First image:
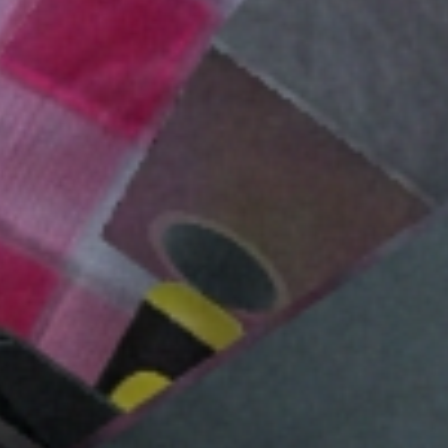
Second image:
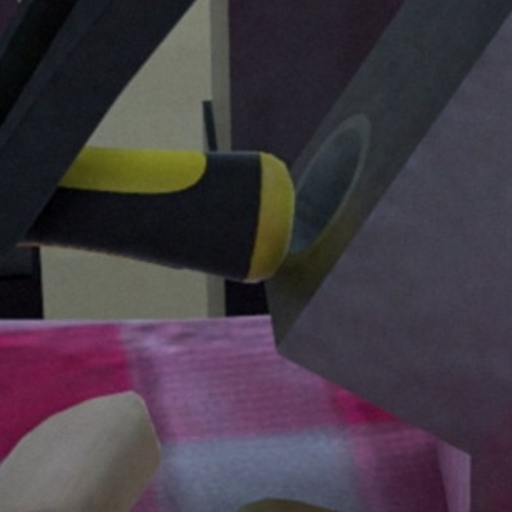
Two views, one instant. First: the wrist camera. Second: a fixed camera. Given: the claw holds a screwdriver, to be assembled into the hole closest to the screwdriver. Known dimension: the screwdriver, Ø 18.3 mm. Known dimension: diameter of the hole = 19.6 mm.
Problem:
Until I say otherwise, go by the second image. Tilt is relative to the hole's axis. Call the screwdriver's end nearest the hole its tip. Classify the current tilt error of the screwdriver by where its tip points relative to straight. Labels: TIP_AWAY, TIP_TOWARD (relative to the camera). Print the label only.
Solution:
TIP_TOWARD
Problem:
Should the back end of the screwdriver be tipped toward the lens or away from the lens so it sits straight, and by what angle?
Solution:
Toward the lens, 9°
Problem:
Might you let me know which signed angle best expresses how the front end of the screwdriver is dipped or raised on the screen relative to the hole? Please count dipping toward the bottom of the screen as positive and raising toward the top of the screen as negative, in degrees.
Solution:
-21°
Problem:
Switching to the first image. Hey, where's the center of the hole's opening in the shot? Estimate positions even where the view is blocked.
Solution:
(218, 268)
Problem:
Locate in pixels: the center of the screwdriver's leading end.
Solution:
(212, 304)
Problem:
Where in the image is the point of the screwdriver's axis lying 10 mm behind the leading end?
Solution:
(174, 356)
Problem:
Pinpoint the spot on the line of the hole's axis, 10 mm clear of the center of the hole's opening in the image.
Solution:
(183, 319)
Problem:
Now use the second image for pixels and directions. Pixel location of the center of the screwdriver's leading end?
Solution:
(287, 221)
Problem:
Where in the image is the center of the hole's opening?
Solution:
(323, 190)
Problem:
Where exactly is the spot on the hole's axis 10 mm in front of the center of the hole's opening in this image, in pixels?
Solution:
(263, 157)
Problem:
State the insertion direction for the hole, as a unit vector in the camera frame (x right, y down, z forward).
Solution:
[0.84, 0.45, 0.30]
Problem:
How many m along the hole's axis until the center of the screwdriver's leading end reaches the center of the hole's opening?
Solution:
0.003 m
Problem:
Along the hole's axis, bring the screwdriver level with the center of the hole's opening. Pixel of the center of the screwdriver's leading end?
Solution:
(303, 229)
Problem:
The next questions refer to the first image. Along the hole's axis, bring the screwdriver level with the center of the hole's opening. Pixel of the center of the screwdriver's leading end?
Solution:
(221, 291)
